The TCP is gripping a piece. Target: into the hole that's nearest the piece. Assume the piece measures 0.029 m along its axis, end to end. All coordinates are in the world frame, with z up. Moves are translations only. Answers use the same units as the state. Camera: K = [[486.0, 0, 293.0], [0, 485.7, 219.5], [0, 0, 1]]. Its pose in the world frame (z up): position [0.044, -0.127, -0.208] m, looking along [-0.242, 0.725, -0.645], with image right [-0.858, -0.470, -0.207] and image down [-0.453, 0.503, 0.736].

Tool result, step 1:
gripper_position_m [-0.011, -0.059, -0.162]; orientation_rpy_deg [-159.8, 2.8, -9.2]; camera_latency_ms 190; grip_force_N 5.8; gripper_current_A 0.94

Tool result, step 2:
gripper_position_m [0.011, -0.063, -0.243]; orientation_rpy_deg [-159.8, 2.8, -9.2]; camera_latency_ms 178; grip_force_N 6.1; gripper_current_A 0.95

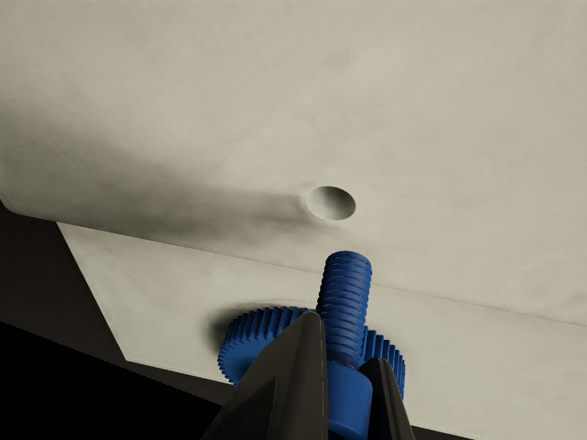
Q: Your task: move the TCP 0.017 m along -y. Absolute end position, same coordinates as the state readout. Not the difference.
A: [0.011, -0.080, -0.243]

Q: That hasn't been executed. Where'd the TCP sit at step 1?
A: [-0.011, -0.059, -0.162]

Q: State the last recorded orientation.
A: [-159.8, 2.8, -9.2]
